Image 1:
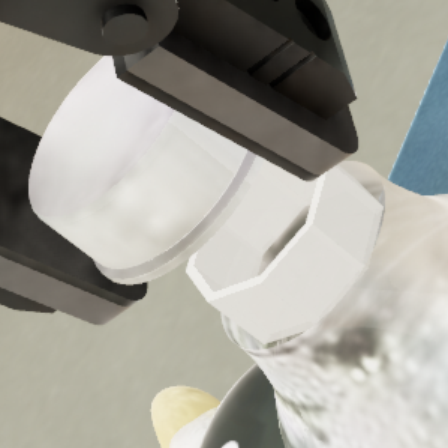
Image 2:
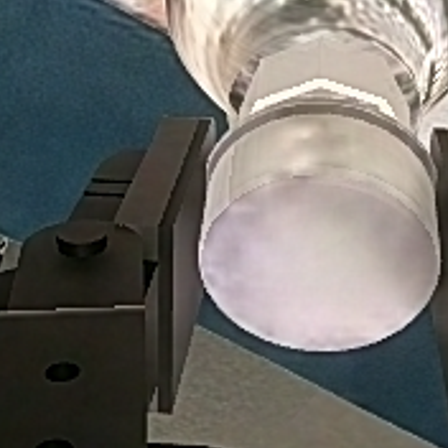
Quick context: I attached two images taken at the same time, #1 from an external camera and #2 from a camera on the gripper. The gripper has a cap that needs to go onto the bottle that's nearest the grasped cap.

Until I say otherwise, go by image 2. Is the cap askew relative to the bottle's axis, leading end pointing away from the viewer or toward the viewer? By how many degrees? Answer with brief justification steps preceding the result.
If it were straight, the cap would be seen about 41° from end-on
It's seen about 41° from end-on
Its tail end leans 41 - 41 = 0°
Answer: 0 degrees

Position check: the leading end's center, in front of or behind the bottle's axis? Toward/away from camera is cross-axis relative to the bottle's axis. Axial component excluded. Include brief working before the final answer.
Image 2: leading end at (320, 192), bottle at (323, 151)
Image 1: leading end at (185, 180), bottle at (255, 217)
Let g be the gap along the axis, d the offset away from image 2's camera, and s the offset to the right in image 2
s ≈ -0.2 mm
In image 2 it looks 5.3 mm out along the axis: 0.62 g + 0.78 d = 5.3
In image 1 it looks 10.0 mm out along the axis: 0.87 g + 0.42 d + 0.25 s = 10.0
Solving: g = 13.4 mm, d = -3.9 mm
Answer: in front
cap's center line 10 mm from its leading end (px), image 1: (129, 135)
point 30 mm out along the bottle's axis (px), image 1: (89, 87)
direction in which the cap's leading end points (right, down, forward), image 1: [0.69, 0.56, 0.46]
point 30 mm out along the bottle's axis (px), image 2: (320, 308)
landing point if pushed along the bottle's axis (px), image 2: (321, 130)
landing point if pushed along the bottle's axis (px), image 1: (257, 236)

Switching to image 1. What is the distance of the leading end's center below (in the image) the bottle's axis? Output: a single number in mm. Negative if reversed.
1.8

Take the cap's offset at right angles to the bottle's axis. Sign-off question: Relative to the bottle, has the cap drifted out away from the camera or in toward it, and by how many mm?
In toward the camera, 3.4 mm

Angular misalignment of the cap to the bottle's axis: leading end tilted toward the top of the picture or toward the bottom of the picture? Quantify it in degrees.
1 degree down
